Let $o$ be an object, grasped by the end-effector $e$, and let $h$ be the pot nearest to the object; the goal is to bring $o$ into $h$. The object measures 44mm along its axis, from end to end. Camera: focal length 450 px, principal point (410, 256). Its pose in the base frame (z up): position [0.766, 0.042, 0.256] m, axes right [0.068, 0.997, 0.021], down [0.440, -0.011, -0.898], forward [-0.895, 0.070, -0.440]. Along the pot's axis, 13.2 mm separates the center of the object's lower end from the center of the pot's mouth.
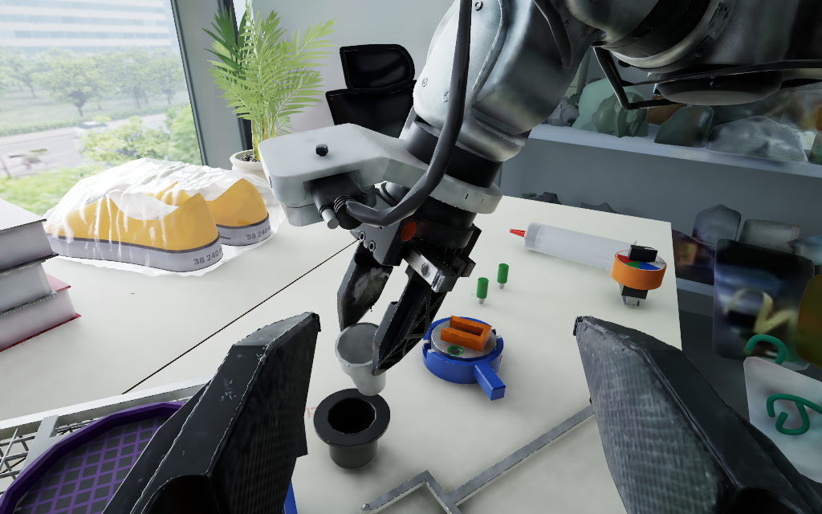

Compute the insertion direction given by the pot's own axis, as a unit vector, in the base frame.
[0.00, 0.00, -1.00]

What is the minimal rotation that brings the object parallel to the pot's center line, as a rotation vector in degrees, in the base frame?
[-7, -17, 0]

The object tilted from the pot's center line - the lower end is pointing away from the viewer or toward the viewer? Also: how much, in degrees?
away, 16°

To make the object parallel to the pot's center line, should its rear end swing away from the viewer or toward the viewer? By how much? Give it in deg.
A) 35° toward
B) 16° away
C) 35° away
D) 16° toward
B

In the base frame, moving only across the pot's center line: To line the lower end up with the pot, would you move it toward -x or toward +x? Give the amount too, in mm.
+x, 15.1 mm

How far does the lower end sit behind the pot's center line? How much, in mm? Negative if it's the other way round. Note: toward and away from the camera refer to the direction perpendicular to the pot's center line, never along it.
+14.3

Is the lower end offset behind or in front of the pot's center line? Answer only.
behind

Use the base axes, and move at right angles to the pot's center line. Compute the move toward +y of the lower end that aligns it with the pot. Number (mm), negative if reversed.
-12.7

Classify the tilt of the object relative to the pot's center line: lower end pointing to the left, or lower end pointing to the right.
right

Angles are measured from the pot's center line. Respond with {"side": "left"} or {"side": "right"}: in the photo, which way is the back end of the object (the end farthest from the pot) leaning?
{"side": "left"}

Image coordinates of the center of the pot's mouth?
(352, 414)

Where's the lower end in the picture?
(371, 382)

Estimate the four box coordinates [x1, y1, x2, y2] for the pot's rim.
[328, 397, 375, 432]

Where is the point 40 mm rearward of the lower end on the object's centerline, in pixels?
(362, 347)

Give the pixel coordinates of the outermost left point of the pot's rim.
(328, 416)

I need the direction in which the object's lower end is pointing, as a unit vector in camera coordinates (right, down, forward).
[0.08, 0.73, 0.68]

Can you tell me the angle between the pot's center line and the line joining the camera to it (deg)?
45°

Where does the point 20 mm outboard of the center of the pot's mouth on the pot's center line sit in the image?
(350, 391)

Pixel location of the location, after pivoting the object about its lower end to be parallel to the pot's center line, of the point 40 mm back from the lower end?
(370, 333)

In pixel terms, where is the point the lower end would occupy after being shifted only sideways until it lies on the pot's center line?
(351, 399)

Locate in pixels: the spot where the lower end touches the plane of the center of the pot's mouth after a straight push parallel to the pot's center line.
(371, 397)
